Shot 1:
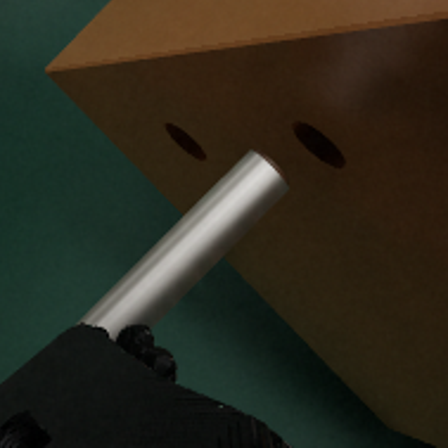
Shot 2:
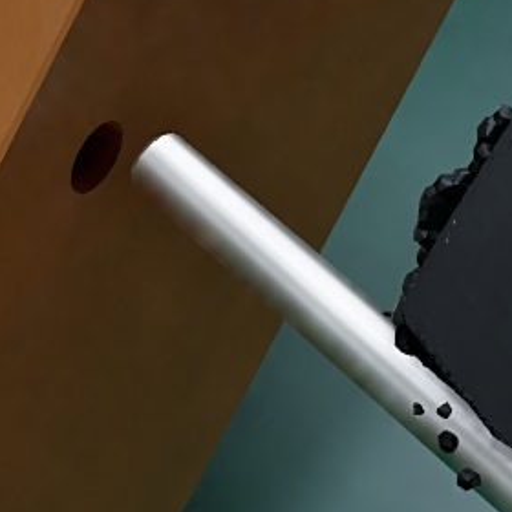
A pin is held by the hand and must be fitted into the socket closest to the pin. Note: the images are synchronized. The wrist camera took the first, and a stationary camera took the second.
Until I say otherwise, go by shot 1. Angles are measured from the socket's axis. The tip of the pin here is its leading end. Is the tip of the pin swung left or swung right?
It's swung right.
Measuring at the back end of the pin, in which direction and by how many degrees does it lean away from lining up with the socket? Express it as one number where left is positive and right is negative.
+5°
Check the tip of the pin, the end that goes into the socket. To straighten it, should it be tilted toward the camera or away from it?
Away from it
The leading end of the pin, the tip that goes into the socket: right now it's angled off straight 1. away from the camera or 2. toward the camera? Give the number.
2
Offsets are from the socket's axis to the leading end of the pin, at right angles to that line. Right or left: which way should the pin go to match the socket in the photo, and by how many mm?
Right, 2.4 mm
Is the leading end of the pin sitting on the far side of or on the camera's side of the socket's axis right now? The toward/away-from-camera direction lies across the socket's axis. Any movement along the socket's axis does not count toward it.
camera's side
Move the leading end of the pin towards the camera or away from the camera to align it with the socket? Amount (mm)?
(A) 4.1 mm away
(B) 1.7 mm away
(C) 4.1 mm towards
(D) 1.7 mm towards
A
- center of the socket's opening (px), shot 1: (318,145)
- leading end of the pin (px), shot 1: (273,165)
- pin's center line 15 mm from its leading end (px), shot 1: (178,261)
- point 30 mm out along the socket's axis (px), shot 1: (152,344)
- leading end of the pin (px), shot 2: (151,156)
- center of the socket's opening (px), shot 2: (97,157)
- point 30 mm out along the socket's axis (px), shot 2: (369,314)
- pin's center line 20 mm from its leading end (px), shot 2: (315,298)
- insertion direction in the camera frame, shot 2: [-0.73, -0.41, 0.55]
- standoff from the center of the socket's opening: 6.8 mm
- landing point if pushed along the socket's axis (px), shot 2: (93,124)
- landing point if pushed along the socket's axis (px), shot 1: (310,122)
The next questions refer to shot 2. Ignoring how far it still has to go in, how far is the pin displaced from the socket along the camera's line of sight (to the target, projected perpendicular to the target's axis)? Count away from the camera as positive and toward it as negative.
-4.0 mm
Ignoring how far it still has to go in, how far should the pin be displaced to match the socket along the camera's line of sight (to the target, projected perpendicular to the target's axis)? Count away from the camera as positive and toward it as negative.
+4.0 mm
